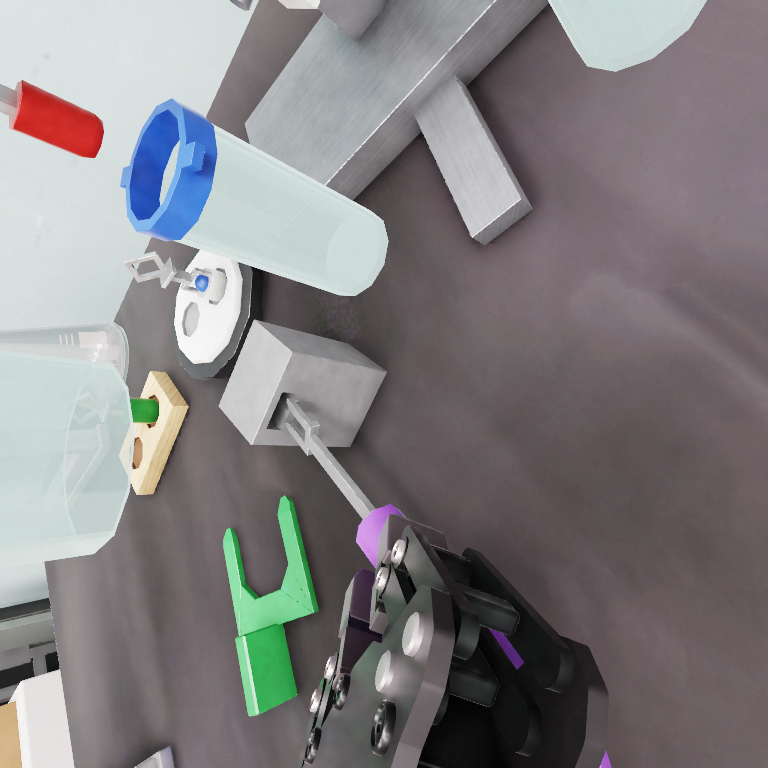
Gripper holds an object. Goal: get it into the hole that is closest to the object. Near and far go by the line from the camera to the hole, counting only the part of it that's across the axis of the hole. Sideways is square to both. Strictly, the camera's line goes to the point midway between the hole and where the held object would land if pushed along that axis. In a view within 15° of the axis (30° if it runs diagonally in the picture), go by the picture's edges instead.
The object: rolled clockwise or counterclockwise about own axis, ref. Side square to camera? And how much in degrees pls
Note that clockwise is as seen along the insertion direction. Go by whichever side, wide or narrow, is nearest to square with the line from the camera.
Clockwise, 33.7°
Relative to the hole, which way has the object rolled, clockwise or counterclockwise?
Counterclockwise
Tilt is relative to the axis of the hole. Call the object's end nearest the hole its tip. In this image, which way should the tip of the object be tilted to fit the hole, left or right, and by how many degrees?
Left, 4.5 degrees
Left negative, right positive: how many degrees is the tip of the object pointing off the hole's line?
4.5°
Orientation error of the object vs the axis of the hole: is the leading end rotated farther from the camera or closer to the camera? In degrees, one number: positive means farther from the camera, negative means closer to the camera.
4.8
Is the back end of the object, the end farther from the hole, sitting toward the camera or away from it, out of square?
Toward the camera
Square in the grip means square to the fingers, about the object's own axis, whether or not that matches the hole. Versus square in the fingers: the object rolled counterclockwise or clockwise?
Counterclockwise
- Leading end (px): (290, 411)
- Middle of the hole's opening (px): (281, 411)
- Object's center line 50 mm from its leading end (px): (348, 486)
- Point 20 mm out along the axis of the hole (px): (307, 437)
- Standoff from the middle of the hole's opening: 3 mm
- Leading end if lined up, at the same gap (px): (285, 415)
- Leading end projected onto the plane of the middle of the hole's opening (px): (286, 407)
